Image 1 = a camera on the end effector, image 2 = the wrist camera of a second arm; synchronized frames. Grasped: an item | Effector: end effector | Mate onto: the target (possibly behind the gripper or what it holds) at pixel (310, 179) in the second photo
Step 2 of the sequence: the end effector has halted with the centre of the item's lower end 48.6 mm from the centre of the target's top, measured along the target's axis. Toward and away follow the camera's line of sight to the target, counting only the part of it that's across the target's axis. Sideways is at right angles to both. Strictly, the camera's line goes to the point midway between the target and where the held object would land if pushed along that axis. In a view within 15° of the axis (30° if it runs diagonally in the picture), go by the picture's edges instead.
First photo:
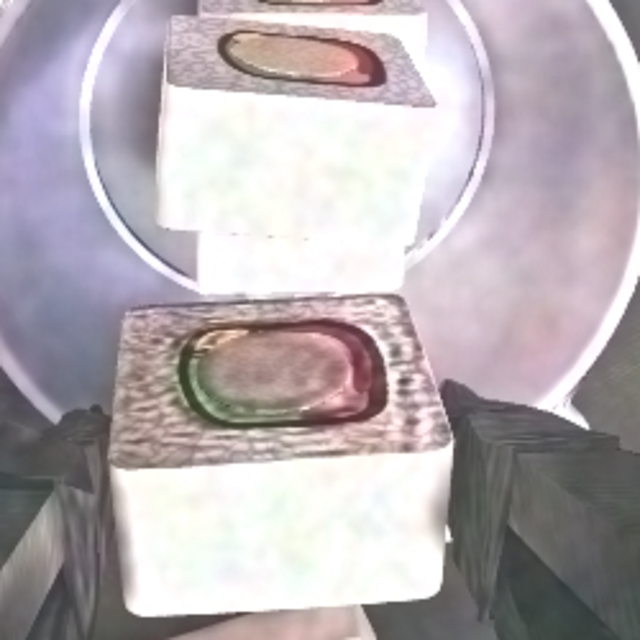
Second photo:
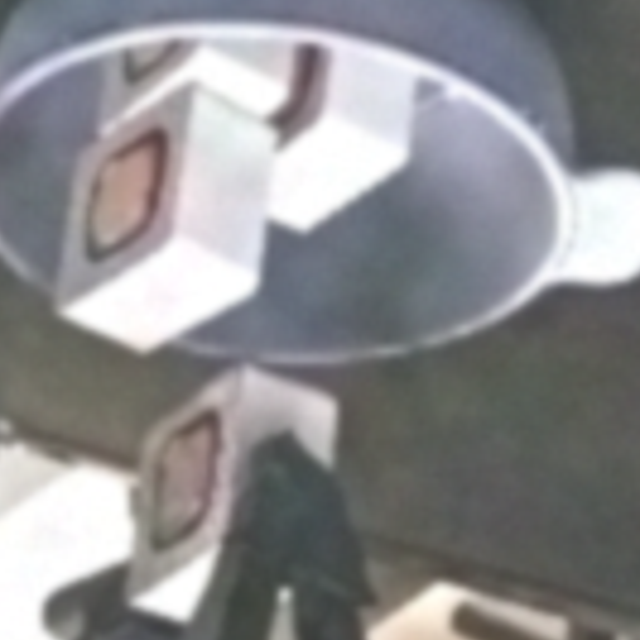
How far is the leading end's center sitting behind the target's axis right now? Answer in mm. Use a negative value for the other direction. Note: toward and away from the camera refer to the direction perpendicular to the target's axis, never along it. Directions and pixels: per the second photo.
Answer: 6.1

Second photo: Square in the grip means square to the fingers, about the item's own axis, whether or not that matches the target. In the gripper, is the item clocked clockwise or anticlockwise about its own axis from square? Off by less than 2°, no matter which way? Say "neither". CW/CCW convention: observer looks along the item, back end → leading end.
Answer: neither

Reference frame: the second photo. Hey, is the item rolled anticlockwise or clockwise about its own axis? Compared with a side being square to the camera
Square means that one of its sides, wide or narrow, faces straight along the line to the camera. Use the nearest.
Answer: Clockwise

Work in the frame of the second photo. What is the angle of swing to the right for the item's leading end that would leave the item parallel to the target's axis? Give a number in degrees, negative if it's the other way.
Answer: -0.5

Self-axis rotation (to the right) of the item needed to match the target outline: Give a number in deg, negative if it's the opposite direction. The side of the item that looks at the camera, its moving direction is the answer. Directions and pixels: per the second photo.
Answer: 1.4
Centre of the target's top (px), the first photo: (304, 239)
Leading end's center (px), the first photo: (266, 366)
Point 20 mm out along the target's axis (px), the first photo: (316, 294)
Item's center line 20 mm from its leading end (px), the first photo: (277, 450)
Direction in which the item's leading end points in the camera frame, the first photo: [-0.06, -0.44, 0.90]
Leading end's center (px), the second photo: (240, 409)
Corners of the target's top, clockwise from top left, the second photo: (216, 197), (319, 120), (407, 162), (302, 235)
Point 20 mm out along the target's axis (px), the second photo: (300, 267)
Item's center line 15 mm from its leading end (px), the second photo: (233, 481)
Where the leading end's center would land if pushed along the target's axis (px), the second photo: (263, 191)
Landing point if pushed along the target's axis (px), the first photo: (247, 216)
